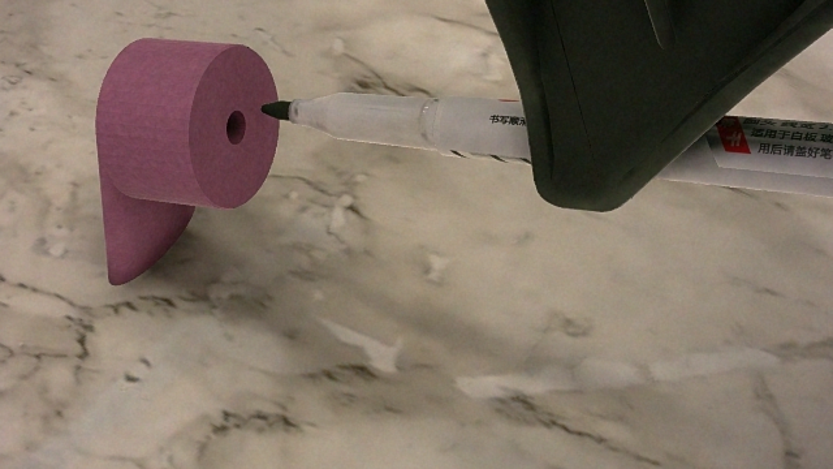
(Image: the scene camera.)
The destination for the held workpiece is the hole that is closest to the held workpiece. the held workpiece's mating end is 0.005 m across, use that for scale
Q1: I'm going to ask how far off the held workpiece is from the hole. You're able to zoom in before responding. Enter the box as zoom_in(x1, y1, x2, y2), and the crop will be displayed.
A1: zoom_in(160, 0, 410, 250)
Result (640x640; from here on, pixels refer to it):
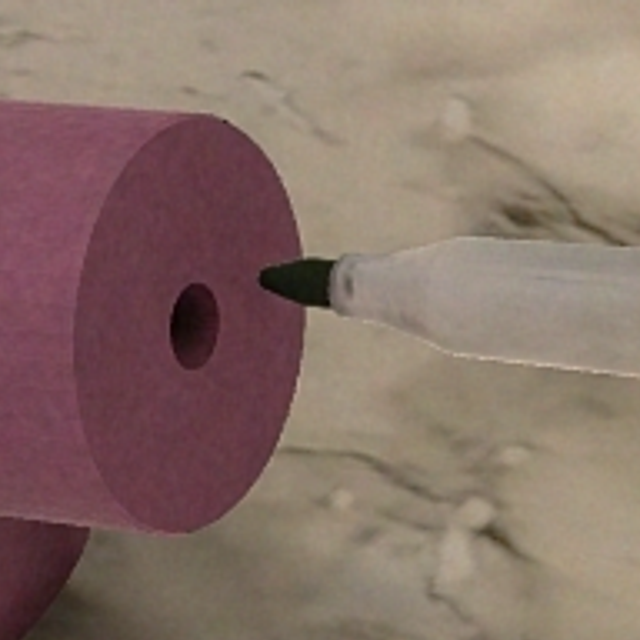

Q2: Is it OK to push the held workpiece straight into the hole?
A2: Not yet. Move the held workpiece 3.8 mm down in the image and 1.8 mm away from the camera. Then push it straight in.
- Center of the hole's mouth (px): (194, 326)
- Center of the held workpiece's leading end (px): (259, 277)
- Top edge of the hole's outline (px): (198, 282)
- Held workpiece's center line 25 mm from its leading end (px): (577, 306)
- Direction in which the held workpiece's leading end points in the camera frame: [-0.89, -0.11, 0.45]
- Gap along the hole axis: 6.2 mm
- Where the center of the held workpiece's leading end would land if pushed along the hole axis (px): (185, 270)
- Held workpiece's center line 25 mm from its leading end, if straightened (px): (577, 307)
